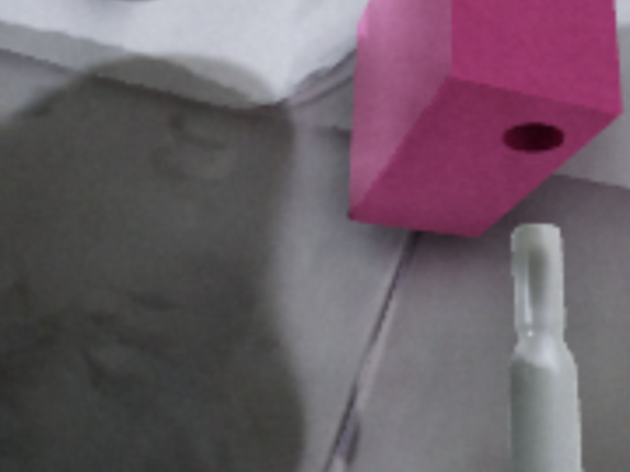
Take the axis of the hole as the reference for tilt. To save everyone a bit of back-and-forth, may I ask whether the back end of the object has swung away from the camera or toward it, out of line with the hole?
Away

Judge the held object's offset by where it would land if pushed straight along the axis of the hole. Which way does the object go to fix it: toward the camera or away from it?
Away from the camera, 9 mm.

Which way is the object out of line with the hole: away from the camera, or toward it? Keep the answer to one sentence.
It is out of line toward the camera.

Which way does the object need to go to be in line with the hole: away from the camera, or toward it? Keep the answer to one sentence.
It needs to go away from the camera.
